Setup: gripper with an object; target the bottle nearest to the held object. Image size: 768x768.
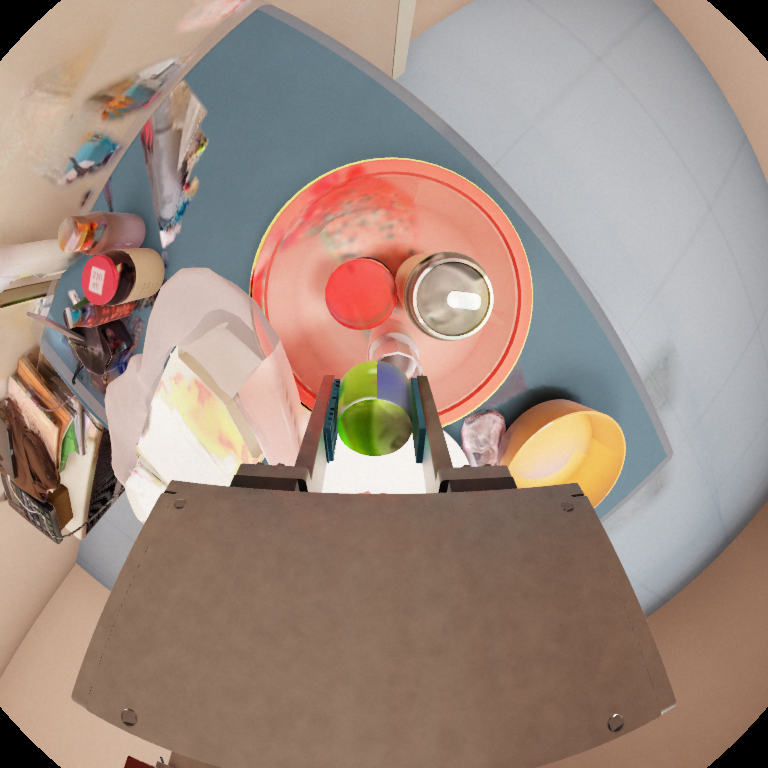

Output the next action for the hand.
Tilt the object's tail end 12° toward the viewer, pivoting on its leading end. Move the object 12.7 mm to the right. Then guide it straight on.
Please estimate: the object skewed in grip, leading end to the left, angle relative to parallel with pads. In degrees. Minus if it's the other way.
0
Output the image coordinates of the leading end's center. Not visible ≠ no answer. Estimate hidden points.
[375, 391]
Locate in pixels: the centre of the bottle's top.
[396, 378]
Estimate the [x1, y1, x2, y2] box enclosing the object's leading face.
[339, 359, 411, 419]
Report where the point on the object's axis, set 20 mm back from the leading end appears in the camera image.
[374, 412]
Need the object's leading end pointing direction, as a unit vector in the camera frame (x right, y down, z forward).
[-0.01, -0.53, 0.85]
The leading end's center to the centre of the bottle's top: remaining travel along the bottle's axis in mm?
21.6 mm
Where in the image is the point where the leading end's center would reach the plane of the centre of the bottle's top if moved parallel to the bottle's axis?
[375, 378]
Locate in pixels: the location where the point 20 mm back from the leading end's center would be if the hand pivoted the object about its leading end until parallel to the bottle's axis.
[375, 405]
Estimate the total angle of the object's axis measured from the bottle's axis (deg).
12
